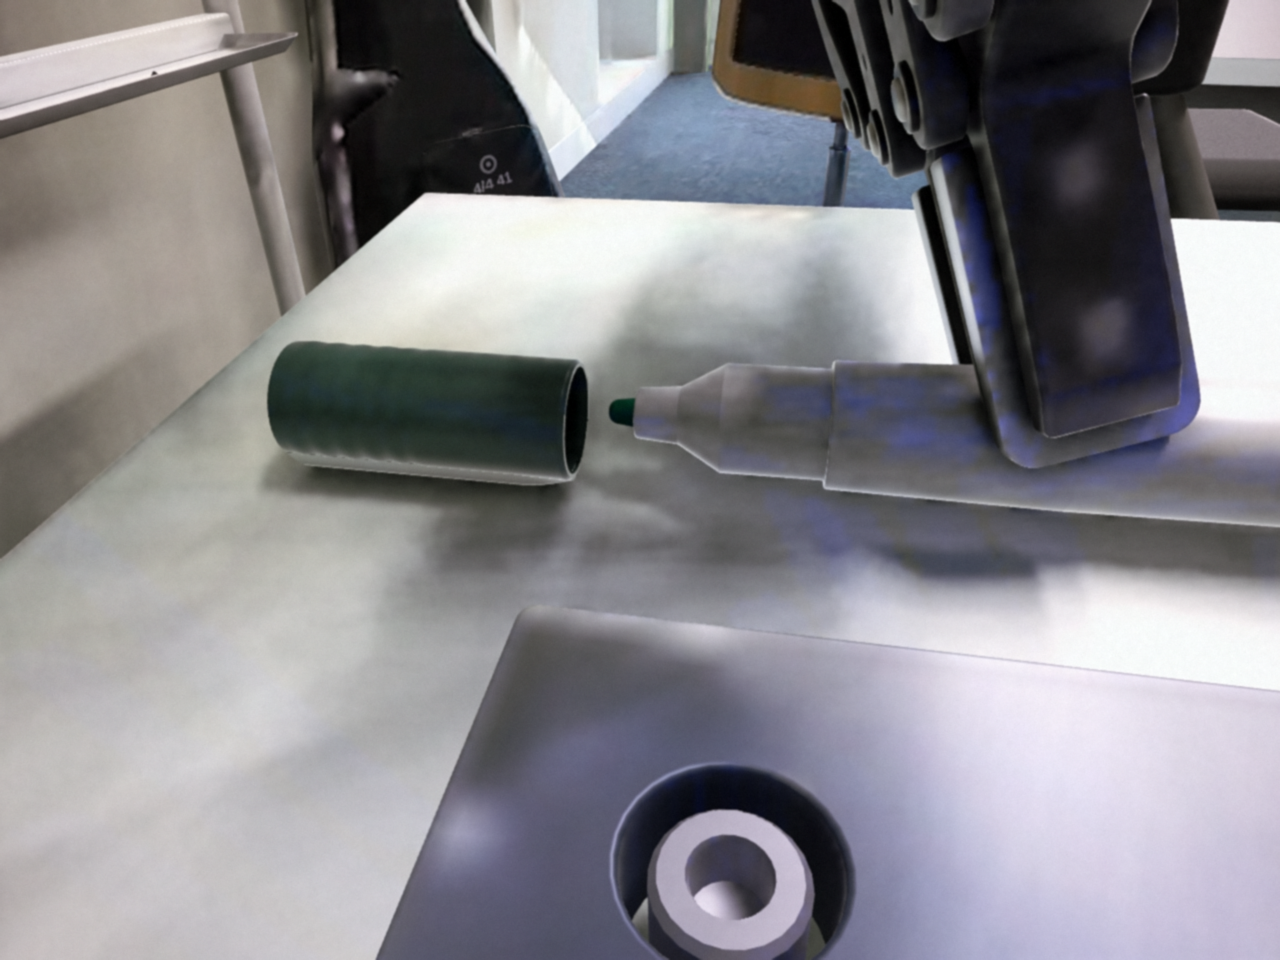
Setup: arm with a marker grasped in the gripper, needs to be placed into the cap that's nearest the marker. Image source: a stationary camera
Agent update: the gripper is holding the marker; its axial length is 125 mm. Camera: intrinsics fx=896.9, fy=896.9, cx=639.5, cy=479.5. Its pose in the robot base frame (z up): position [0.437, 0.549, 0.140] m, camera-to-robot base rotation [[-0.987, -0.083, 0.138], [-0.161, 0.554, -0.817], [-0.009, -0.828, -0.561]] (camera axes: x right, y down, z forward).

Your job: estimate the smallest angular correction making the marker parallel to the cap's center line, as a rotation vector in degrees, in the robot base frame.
[0, -1, 1]

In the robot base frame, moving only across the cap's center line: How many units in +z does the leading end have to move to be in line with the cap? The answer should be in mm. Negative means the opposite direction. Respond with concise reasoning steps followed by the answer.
Move down in the image ≈ 1.7 mm, along [0.01, 0.51, -0.86]
Move away from the camera ≈ 0.4 mm, along [0.00, -0.86, -0.51]
z: 1.7 × -0.86 + 0.4 × -0.51 = -1.7 mm
Answer: -1.7

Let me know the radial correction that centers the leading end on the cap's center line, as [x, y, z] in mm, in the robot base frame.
[0.0, 0.5, -1.7]

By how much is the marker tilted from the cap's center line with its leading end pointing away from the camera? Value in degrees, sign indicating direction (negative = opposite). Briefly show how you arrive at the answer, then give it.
If it were straight, the marker would be seen about 80° from end-on
It's seen about 79° from end-on
Its back end leans 80 - 79 = 1° toward the camera, so its leading end points away from the camera
Answer: 1

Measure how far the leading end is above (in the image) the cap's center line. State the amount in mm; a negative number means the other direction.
1.7

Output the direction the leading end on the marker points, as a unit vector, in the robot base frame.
[1.00, -0.01, -0.02]
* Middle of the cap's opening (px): (576, 420)
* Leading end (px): (609, 410)
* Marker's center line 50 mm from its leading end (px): (983, 434)
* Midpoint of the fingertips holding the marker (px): (1074, 432)
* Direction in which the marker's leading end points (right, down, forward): [-0.98, -0.08, 0.16]
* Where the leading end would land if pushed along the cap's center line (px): (577, 408)
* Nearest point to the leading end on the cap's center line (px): (608, 422)
